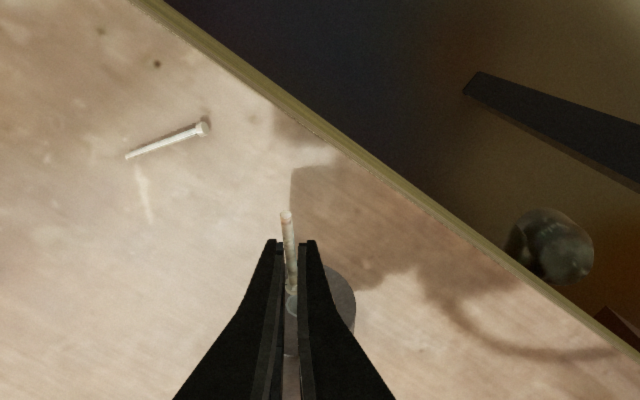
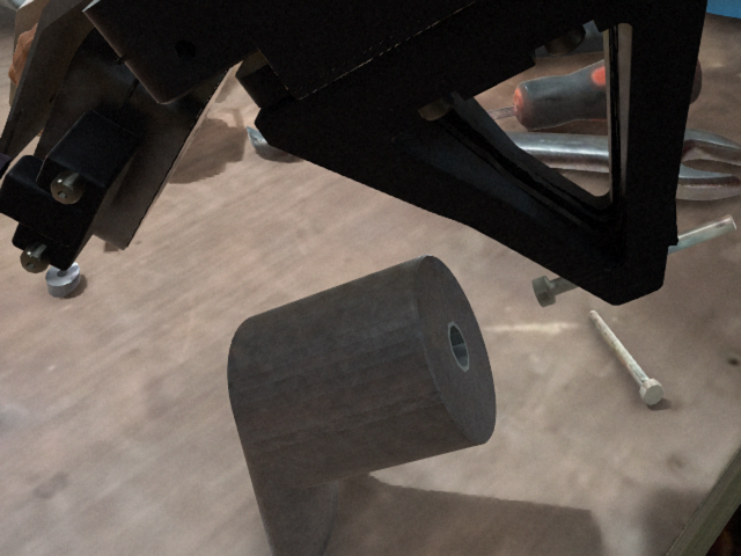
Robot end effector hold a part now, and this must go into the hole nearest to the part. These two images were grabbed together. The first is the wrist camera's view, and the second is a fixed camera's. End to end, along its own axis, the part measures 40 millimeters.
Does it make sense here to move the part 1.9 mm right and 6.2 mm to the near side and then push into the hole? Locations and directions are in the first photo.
No. That move goes the wrong way. Swing the part's tail end 2° to the far side, pivoting on its leading end. Move the part 1.9 mm right and 6.2 mm to the far side. Then slide it straight in.

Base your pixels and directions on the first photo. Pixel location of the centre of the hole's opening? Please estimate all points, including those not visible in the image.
(300, 304)

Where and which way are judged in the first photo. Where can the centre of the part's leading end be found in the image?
(294, 287)

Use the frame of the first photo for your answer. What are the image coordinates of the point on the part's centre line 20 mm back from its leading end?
(290, 254)

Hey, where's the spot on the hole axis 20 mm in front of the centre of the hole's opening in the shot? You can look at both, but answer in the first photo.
(299, 274)

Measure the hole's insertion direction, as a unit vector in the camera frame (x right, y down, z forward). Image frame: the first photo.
[0.00, 0.70, 0.71]

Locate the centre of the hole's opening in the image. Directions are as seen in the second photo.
(458, 346)

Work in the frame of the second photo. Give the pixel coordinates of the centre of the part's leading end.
(537, 293)

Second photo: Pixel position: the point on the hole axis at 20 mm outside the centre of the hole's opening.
(544, 320)

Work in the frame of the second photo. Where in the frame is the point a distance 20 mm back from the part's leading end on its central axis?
(630, 259)

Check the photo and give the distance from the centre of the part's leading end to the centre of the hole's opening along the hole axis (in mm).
21.0

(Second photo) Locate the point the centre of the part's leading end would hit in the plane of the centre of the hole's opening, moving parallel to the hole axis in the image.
(447, 322)

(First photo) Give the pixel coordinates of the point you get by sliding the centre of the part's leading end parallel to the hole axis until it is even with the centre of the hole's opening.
(296, 318)

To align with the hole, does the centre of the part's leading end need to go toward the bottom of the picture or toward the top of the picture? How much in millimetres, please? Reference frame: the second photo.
5.9 mm down

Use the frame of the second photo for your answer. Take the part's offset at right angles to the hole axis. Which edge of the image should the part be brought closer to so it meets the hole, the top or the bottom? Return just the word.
bottom
